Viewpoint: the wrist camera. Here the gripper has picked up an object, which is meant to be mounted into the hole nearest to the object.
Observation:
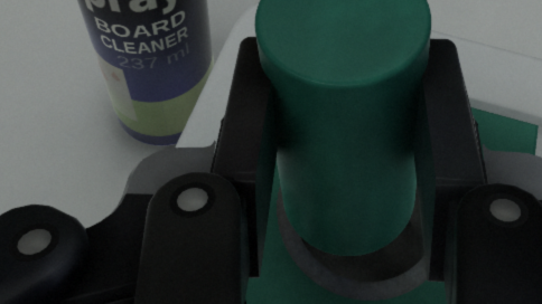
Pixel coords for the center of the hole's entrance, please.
(366, 206)
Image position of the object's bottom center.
(349, 193)
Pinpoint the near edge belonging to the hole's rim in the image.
(349, 278)
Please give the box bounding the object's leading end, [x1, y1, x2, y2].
[283, 136, 414, 257]
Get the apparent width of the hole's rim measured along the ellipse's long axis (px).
147 px
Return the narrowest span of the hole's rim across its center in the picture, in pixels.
138 px
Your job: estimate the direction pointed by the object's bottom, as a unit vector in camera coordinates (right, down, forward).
[0.03, 0.70, 0.71]
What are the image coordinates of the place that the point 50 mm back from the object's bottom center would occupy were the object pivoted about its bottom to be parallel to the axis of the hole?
(373, 78)
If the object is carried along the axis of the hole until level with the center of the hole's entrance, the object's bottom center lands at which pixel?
(344, 216)
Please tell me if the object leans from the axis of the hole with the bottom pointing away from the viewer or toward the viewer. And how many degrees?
toward, 5 degrees
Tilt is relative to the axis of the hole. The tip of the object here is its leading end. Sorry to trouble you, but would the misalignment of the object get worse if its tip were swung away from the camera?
No
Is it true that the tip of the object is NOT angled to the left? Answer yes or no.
yes
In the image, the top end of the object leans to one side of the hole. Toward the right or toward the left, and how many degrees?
Toward the left, 7°
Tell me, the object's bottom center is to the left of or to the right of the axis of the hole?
left
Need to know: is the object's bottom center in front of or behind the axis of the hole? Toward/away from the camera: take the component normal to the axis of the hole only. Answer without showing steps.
in front
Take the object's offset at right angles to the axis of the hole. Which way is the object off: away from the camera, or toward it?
toward
